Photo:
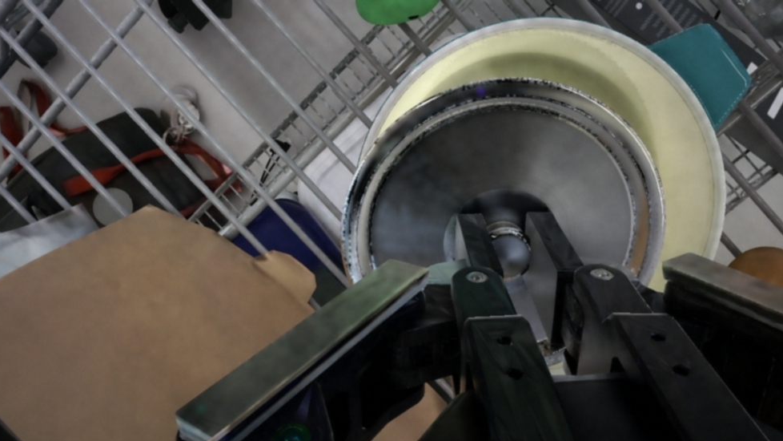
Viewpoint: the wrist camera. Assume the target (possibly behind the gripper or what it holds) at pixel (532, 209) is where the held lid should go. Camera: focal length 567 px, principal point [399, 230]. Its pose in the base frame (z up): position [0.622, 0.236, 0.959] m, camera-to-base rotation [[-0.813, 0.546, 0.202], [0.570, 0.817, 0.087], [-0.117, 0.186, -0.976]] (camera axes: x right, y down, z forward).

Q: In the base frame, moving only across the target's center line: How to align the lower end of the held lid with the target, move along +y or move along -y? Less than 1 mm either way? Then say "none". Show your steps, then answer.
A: Move right ≈ 12.0 mm, along [-0.82, 0.57, 0.00]
Move toward the bottom of the picture ≈ -6.2 mm, along [0.57, 0.82, 0.00]
y: 12.0 × 0.57 + -6.2 × 0.82 = 1.8 mm
=> +y
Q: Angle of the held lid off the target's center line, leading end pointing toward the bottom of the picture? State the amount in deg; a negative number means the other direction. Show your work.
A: Leading end at [499, 237]
10 mm back along its center line: [504, 251]
If it were straight, that would be at [501, 244]
The difference has a component of 6.9 px toward the bottom of the picture
At about 3.29 px/mm, that's 6.9 / 3.29 = 2.1 mm
Its tail end leans asin(2.1 / 10) = 12° that way, so its leading end points toward the top of the picture
=> -12
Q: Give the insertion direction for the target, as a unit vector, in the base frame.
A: [0.00, 0.00, -1.00]
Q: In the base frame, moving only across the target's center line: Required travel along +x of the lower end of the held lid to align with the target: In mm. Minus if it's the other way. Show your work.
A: Move right ≈ 12.0 mm, along [-0.82, 0.57, 0.00]
Move toward the bottom of the picture ≈ -6.2 mm, along [0.57, 0.82, 0.00]
x: 12.0 × -0.82 + -6.2 × 0.57 = -13.4 mm
=> -13.4
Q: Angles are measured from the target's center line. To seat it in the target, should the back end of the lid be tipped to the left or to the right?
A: left
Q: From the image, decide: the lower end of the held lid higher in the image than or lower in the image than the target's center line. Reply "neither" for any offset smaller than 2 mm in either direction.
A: lower
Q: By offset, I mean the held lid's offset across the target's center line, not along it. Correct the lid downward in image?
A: No
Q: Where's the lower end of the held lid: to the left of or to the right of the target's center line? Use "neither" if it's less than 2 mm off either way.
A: left
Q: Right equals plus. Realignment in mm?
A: 12.0 mm
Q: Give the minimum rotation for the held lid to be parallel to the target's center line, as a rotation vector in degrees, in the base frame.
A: [13, -2, 0]
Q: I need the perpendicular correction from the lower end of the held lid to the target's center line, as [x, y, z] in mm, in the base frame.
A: [-13.4, 1.8, 0.0]
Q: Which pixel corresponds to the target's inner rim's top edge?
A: [540, 24]
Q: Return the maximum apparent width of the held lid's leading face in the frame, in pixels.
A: 278
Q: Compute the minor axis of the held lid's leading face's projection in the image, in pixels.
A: 249
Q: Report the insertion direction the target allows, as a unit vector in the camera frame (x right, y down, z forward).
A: [0.12, -0.19, 0.98]
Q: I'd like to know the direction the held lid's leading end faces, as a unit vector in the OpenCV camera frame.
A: [0.02, -0.39, 0.92]
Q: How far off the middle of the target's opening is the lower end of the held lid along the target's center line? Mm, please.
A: Can't tell exactly when looking along the axis: about 16 to 37 mm. A look from the side would settle it.
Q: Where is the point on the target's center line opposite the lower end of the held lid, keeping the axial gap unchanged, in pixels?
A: [539, 219]
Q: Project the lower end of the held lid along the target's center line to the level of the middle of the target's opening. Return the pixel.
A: [496, 226]
